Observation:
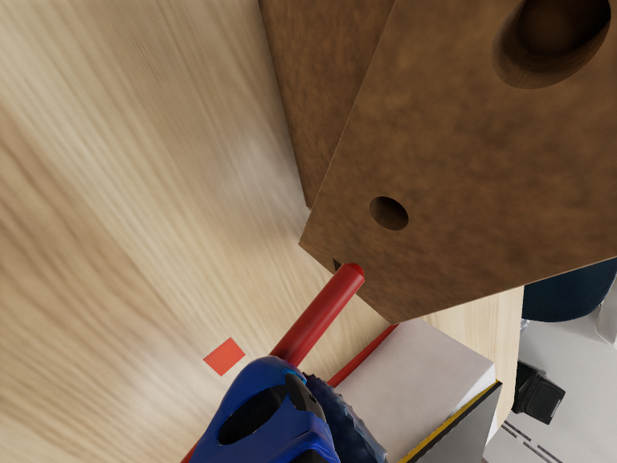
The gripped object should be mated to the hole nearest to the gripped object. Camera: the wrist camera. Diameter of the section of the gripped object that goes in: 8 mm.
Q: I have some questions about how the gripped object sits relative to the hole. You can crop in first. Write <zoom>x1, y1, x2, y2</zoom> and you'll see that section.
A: <zoom>290, 140, 510, 360</zoom>
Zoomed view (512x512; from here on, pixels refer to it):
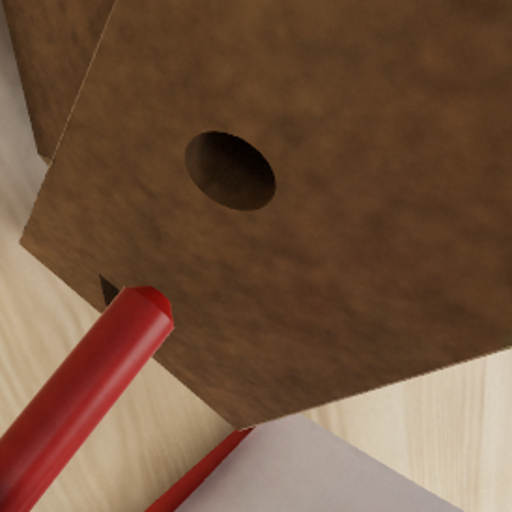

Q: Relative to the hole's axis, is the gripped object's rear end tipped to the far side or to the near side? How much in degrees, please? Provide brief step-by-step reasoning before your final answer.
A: If it were straight, the gripped object would be seen about 61° from end-on
It's seen about 77° from end-on
Its rear end leans 77 - 61 = 16° to the far side, so its leading end points to the near side
So: Far side, 16°

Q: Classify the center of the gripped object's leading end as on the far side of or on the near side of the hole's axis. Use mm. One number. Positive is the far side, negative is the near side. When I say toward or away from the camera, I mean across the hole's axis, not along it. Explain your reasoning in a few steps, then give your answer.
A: Leading end at (158, 294), hole at (228, 172)
Gap along the axis ≈ 17.9 mm
Pushed straight in, it lands at (226, 207)
Its miss has a component of 29.0 px to the far side
Scale that way ≈ 4.82 px/mm
Offset = 29.0 / 4.82 = 6.0 mm
So: 6.0
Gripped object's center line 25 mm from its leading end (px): (30, 454)
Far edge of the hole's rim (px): (209, 197)
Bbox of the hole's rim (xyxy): [184, 131, 275, 210]
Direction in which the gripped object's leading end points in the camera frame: [0.65, -0.73, 0.21]
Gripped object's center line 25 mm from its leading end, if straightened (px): (35, 453)
